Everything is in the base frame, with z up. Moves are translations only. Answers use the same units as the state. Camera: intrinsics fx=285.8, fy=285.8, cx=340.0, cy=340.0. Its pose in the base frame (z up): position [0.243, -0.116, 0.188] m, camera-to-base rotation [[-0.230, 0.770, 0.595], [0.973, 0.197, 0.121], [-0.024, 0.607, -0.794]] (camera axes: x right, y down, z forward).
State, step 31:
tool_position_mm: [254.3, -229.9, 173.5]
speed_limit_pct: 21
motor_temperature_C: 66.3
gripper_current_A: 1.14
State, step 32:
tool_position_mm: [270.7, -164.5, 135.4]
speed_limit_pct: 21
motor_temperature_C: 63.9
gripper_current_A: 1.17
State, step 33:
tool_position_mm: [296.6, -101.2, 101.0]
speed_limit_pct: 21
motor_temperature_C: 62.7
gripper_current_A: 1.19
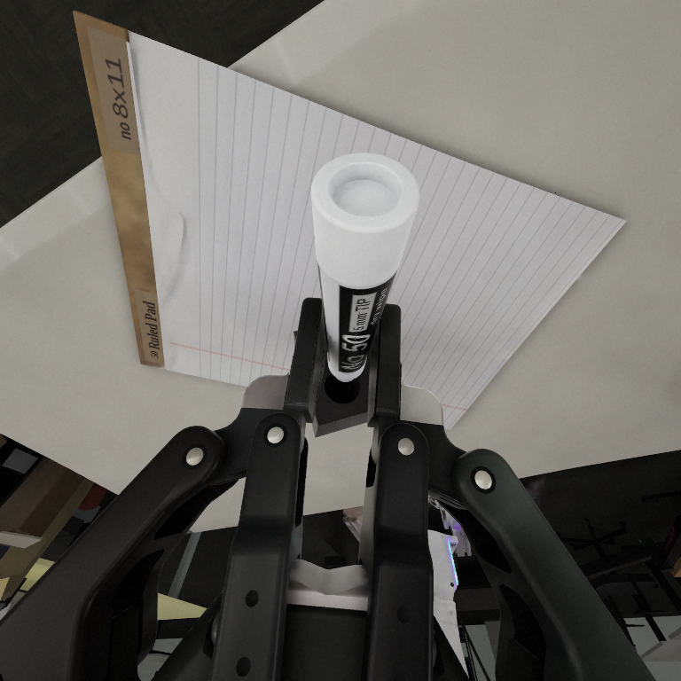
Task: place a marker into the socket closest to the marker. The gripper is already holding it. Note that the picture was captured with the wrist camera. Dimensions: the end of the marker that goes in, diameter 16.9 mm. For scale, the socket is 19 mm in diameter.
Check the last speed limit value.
21%

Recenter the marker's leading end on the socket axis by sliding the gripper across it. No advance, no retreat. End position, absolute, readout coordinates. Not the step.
[298.6, -100.9, 105.3]

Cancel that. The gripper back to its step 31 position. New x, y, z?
[254.3, -229.9, 173.5]
